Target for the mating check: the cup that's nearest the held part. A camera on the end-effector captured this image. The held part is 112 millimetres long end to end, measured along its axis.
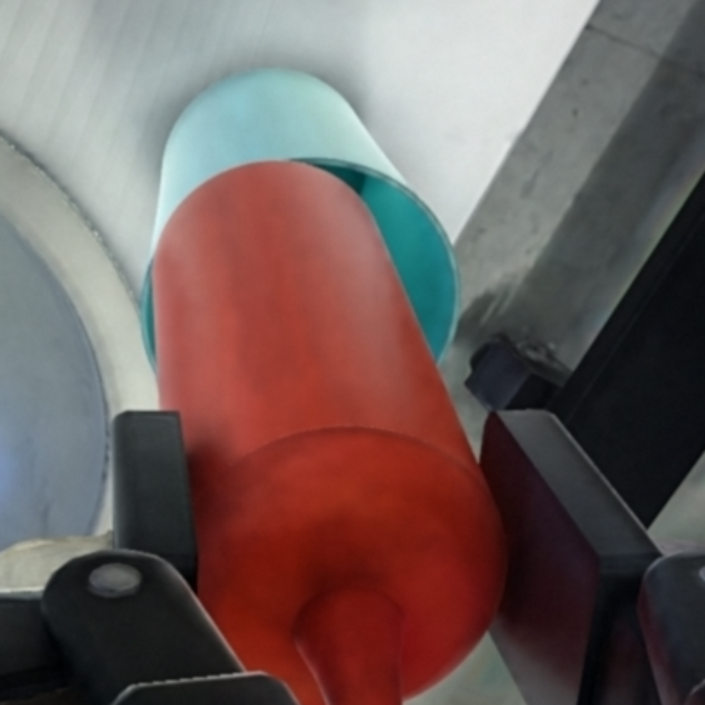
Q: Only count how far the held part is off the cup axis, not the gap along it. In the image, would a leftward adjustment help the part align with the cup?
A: No
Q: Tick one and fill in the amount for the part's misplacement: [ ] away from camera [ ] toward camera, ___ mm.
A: Toward camera, 9.4 mm
